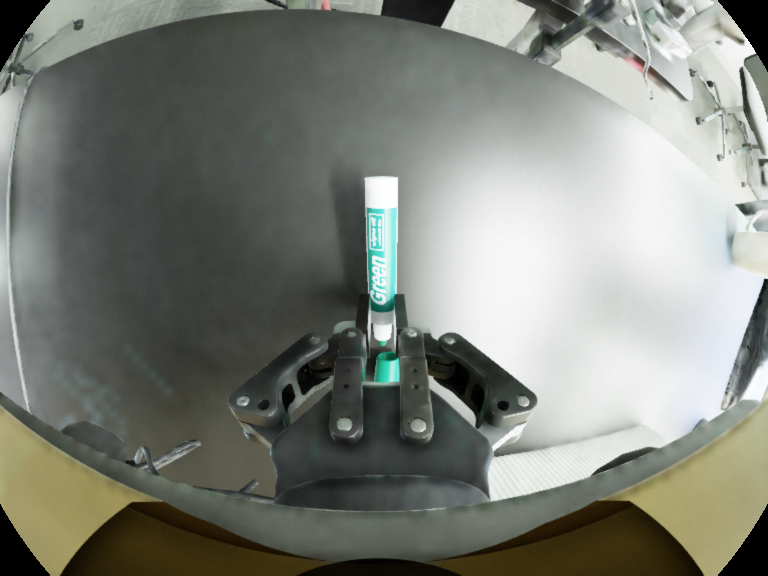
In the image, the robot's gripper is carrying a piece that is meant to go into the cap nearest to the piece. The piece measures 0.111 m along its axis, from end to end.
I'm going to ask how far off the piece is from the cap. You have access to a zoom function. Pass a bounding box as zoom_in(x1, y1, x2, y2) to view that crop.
zoom_in(330, 280, 450, 400)
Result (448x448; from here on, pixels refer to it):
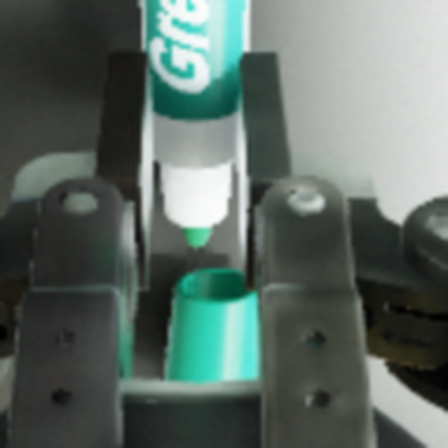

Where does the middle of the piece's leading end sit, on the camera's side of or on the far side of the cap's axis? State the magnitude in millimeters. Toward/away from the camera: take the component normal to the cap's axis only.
3.5 mm to the camera's side

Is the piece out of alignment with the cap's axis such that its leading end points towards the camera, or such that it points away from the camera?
Away

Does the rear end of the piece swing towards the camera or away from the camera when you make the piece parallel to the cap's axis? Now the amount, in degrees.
12 degrees away
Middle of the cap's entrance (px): x=217, y=285
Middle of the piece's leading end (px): x=196, y=243
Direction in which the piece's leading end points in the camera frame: [0.01, 0.91, 0.41]
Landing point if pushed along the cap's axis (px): x=196, y=293
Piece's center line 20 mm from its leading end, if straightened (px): x=196, y=140
